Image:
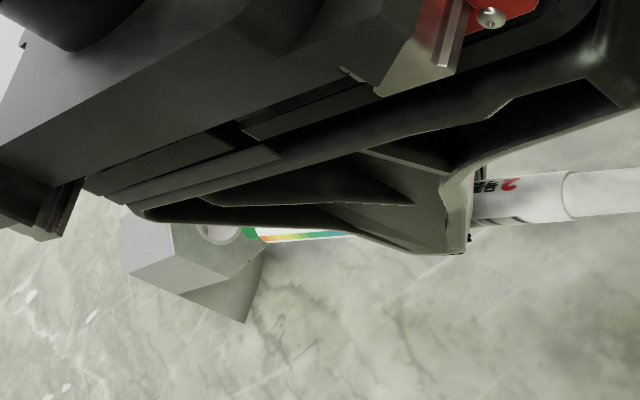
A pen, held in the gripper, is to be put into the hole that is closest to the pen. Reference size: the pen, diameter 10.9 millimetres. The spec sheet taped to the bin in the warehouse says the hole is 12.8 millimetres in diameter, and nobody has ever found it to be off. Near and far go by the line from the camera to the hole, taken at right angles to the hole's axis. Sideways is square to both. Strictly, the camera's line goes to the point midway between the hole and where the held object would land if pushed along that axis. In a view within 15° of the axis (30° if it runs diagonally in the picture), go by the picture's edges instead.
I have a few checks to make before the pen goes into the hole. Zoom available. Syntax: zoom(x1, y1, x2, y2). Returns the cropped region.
zoom(160, 190, 320, 350)
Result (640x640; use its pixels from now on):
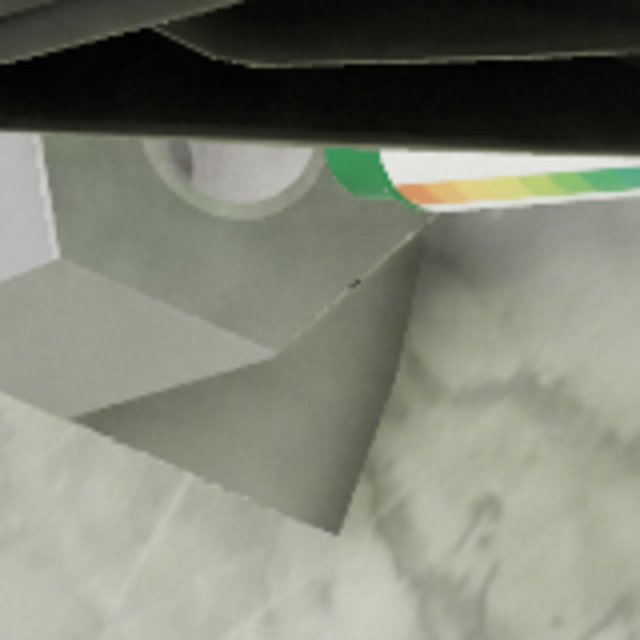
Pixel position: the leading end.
[367, 137]
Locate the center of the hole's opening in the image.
[236, 113]
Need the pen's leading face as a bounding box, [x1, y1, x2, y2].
[317, 74, 416, 201]
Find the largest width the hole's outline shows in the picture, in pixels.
180
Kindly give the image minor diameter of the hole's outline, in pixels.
162
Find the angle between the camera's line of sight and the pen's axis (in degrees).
39
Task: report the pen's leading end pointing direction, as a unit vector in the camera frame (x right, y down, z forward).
[-0.69, 0.08, 0.72]
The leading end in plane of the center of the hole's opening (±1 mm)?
No
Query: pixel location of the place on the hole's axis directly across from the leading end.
[277, 94]
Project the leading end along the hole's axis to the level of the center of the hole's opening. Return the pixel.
[324, 155]
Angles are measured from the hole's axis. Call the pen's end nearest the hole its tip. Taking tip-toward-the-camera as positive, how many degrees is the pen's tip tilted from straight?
10 degrees
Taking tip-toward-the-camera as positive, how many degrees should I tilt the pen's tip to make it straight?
-10 degrees
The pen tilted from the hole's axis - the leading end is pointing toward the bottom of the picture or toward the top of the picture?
Up
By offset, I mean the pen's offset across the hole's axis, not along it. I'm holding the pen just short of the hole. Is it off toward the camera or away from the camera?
It's off away from the camera.
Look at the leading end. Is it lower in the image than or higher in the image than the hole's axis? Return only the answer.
Lower
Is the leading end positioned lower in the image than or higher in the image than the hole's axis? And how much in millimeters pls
5.2 mm lower
